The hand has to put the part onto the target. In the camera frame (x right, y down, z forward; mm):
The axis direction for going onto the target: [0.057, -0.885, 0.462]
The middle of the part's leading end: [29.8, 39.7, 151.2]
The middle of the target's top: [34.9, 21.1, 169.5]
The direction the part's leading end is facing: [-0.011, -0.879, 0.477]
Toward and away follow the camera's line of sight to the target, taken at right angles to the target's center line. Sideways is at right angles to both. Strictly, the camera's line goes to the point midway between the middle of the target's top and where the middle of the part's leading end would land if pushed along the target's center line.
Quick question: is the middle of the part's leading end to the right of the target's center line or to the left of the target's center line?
left
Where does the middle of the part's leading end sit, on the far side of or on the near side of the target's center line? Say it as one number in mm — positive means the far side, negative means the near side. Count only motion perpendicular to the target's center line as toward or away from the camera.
-8.2
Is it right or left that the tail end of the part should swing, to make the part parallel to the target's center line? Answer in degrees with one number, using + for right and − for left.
-4
